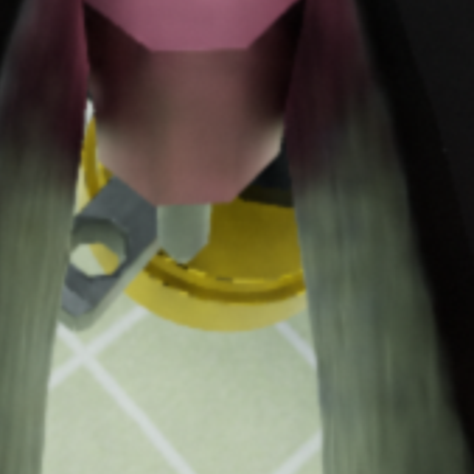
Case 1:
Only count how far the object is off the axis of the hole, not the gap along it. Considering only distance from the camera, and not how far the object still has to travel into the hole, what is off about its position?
It is too close to the camera
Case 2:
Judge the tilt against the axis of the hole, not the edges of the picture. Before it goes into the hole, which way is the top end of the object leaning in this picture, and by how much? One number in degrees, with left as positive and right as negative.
8°
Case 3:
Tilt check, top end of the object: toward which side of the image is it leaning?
Left
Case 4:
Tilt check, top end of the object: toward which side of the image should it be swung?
Right
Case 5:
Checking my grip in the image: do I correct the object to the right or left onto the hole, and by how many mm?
Left, 9.1 mm
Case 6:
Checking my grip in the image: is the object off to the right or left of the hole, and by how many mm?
Right, 9.1 mm
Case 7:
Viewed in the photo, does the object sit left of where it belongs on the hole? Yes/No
No
